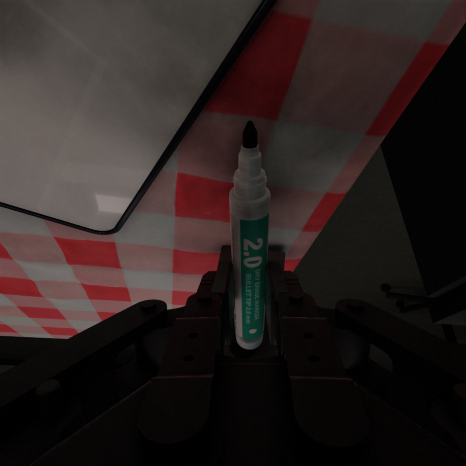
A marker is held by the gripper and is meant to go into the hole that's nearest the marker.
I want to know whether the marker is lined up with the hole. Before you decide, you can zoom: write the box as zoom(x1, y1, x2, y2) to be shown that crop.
zoom(180, 240, 320, 380)
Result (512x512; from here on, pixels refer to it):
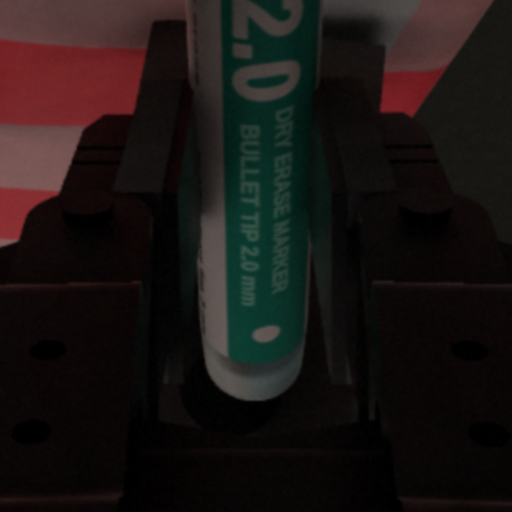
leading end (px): (253, 361)
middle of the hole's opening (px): (231, 381)
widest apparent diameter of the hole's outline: 108 px
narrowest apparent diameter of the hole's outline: 104 px
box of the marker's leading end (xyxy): [205, 320, 301, 405]
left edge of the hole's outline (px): (178, 382)
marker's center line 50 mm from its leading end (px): (254, 144)
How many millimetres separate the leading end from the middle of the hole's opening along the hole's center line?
Hard to tell from nearly end-on: roughly 0 to 21 mm. A look from the side would help.
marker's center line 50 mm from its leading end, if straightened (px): (256, 260)
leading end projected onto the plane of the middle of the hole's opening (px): (253, 371)
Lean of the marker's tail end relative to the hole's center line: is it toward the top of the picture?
yes
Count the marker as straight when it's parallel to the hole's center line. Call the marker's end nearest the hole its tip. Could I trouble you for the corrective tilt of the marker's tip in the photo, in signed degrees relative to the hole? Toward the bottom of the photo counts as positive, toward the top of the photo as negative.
-20°
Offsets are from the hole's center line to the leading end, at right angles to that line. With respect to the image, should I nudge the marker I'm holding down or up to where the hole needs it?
down
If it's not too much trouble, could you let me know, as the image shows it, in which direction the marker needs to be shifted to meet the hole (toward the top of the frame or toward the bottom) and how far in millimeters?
Toward the bottom of the frame, 1.5 mm
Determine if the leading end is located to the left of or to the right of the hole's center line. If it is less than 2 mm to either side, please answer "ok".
right
